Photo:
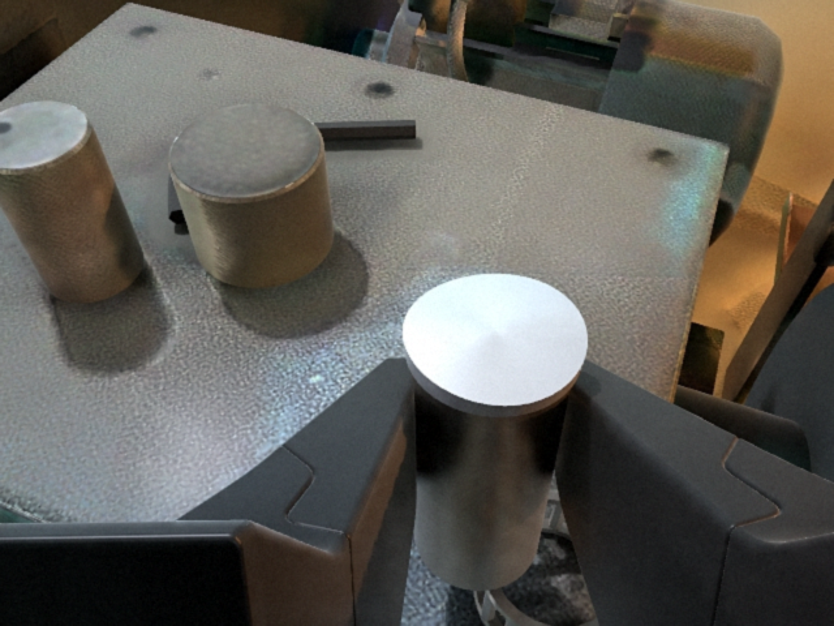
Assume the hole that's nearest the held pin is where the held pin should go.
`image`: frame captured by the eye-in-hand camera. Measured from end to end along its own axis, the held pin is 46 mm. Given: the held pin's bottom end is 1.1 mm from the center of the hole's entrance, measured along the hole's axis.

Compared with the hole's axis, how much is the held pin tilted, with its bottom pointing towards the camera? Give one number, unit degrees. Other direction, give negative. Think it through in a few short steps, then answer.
Bottom at [476, 533]
30 mm back along its center line: [486, 414]
If it were straight, that would be at [491, 437]
The difference has a component of 21.4 px away from the camera
At about 6.64 px/mm, that's 21.4 / 6.64 = 3.2 mm
Its back end leans asin(3.2 / 30) = 6° that way, so its bottom points towards the camera
Answer: 6
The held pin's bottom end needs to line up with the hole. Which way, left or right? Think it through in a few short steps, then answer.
Bottom at [476, 533], hole at [556, 559]
Gap along the axis ≈ 1.1 mm
Pushed straight in, it lands at [475, 535]
Its miss has a component of 84.3 px left
Scale that way ≈ 6.44 px/mm
Offset = 84.3 / 6.44 = 13.1 mm
Answer: Right
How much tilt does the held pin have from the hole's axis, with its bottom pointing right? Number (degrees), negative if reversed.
3
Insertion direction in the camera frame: [-0.01, 0.63, 0.77]
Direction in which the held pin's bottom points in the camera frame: [0.01, 0.72, 0.69]
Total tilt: 7 degrees
